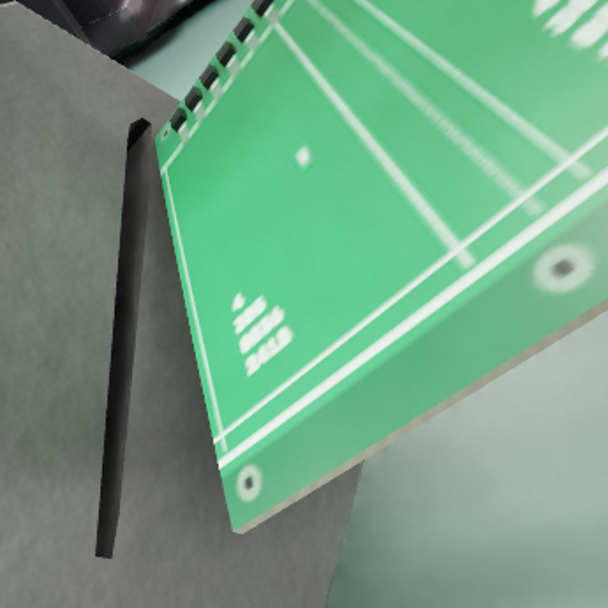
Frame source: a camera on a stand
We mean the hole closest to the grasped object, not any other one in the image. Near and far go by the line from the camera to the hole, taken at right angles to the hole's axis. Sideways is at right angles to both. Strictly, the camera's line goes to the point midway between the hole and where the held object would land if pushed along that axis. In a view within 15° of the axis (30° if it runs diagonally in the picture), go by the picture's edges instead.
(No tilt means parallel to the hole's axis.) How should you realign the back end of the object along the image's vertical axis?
Tilt it down
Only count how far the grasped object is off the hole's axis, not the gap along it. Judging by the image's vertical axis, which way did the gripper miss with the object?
Down
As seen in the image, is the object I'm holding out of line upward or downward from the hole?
downward
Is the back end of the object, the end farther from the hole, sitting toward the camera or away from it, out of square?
Away from it
